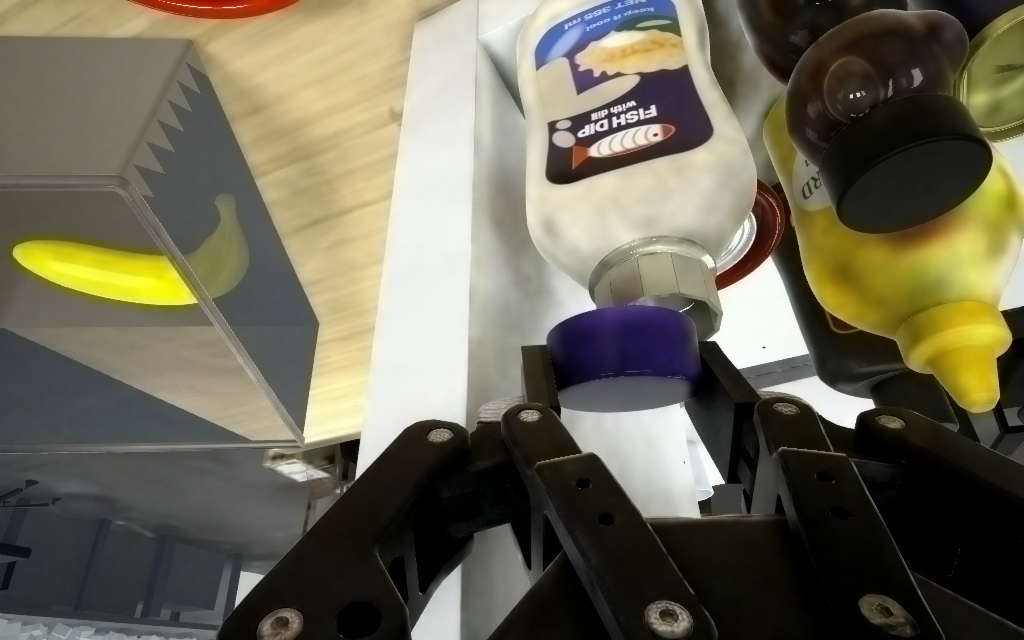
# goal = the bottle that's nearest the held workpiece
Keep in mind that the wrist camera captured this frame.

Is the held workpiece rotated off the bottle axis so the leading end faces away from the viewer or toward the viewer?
Toward
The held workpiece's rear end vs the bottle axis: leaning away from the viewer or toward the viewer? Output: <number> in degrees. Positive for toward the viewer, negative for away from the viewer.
-12
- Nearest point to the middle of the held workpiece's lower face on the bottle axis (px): (663, 351)
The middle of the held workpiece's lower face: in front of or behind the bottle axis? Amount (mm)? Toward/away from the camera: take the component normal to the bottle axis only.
13.9 mm in front
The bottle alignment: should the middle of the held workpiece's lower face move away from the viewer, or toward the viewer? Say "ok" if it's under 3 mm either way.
Away
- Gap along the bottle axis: 7.7 mm
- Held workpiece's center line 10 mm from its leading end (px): (621, 368)
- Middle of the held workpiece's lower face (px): (618, 333)
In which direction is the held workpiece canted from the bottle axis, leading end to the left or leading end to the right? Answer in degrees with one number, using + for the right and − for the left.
3
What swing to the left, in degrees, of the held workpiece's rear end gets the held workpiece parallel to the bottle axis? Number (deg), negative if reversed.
-3
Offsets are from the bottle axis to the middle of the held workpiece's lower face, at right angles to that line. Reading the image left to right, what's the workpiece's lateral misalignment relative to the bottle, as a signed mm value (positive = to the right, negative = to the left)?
-11.6 mm
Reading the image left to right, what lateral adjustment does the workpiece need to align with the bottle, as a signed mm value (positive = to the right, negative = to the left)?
+11.6 mm
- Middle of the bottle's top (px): (659, 328)
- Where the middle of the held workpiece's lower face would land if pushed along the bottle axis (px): (614, 310)
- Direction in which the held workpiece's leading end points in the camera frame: [-0.03, -0.93, 0.36]
